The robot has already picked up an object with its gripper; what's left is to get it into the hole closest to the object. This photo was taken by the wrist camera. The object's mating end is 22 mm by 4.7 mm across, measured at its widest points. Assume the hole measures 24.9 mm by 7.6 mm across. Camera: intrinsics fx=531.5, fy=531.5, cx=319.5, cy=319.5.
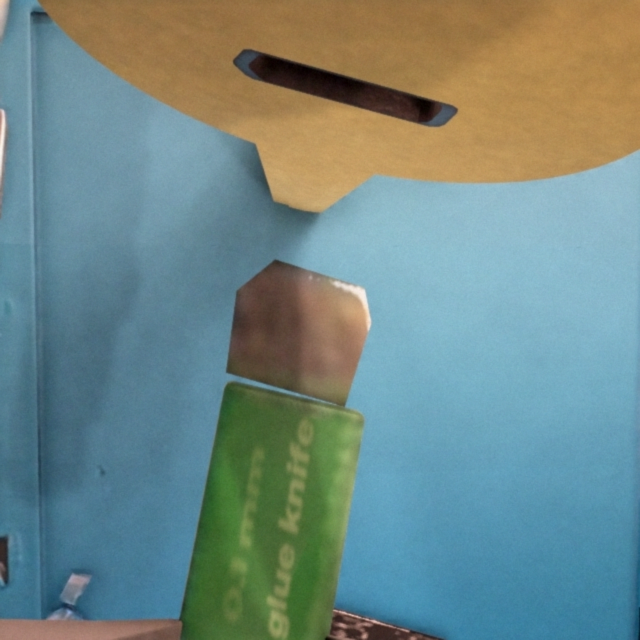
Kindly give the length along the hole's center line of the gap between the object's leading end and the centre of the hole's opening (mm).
22
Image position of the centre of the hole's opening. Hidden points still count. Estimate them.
x=344, y=90
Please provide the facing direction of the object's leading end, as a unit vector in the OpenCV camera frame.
[0.19, -0.98, 0.00]
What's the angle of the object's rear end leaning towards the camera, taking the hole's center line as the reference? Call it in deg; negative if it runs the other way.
2
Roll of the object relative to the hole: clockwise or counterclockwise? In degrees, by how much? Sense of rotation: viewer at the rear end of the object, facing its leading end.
1° clockwise
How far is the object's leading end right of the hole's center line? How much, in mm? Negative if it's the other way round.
2
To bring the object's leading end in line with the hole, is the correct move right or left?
left
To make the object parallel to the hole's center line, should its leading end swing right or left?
right
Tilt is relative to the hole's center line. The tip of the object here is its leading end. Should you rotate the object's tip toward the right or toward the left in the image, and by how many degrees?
Toward the right, 2°
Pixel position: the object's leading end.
x=316, y=267
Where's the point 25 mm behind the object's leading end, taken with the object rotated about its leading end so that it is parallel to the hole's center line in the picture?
x=279, y=433
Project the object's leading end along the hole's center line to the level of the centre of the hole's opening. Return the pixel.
x=350, y=117
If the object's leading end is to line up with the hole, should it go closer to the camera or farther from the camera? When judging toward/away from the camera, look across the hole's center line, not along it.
closer
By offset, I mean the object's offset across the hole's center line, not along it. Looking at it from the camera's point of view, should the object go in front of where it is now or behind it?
front
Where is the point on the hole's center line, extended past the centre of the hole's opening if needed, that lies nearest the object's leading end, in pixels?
x=306, y=260
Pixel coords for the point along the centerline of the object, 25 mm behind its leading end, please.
x=284, y=436
